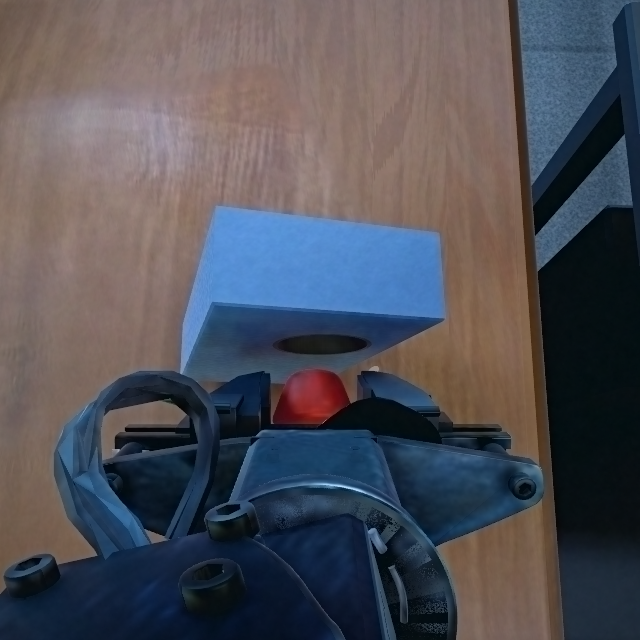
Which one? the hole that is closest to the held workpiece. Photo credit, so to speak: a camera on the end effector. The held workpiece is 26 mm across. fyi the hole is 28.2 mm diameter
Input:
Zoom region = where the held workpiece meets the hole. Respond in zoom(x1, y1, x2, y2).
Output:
zoom(220, 320, 400, 500)
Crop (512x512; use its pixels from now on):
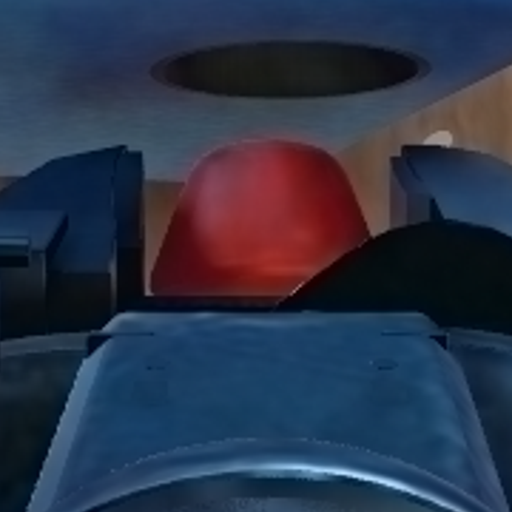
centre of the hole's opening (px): (290, 72)
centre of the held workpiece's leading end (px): (267, 147)
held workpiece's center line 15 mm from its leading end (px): (268, 280)
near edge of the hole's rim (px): (291, 42)
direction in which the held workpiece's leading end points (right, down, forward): [-0.01, -0.94, 0.34]
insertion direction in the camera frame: [-0.01, -0.97, 0.26]
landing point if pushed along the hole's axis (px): (267, 87)
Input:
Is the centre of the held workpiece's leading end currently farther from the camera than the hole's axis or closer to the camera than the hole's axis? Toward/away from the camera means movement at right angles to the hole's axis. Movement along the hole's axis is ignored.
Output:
farther
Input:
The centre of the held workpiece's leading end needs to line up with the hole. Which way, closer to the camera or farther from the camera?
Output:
closer
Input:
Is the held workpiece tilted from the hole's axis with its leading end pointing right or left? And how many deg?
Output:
0°
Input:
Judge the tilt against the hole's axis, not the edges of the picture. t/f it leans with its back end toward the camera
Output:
true
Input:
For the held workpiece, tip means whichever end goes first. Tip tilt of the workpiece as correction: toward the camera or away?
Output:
As correction, the tip should be tilted 5° toward the camera.
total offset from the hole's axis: 8.2 mm
